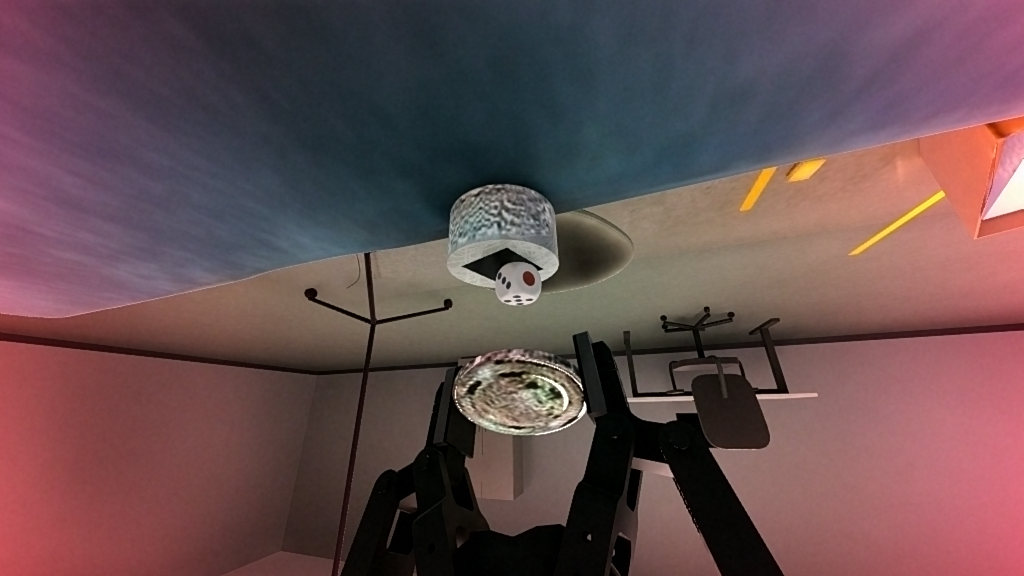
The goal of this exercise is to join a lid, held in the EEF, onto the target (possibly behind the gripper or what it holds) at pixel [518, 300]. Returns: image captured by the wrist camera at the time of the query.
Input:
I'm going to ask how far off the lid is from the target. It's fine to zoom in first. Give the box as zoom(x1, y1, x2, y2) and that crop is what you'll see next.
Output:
zoom(410, 230, 660, 480)
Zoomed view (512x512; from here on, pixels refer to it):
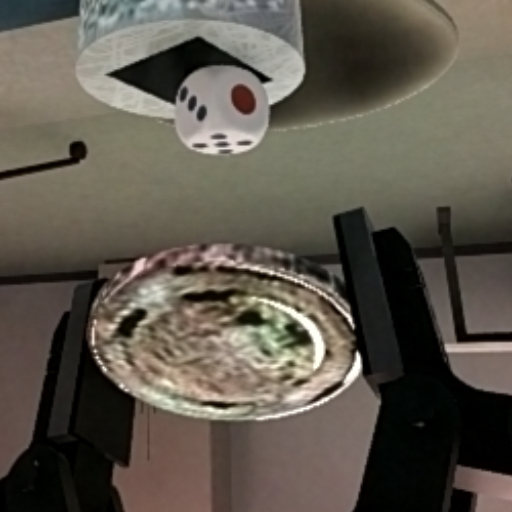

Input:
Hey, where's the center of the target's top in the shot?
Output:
(222, 144)

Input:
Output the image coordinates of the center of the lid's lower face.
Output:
(227, 335)

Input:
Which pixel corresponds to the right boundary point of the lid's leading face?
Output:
(366, 338)

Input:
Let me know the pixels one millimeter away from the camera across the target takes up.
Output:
1.4

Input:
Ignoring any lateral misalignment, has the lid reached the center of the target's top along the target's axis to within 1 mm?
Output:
No

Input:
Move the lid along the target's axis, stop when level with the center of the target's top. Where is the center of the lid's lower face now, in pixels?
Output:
(222, 144)

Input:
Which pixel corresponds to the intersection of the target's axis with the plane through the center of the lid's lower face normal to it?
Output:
(226, 335)

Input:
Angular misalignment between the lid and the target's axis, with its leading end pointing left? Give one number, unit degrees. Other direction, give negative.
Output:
-2.3

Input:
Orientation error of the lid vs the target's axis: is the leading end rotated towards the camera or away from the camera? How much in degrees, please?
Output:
Away, 30.5°
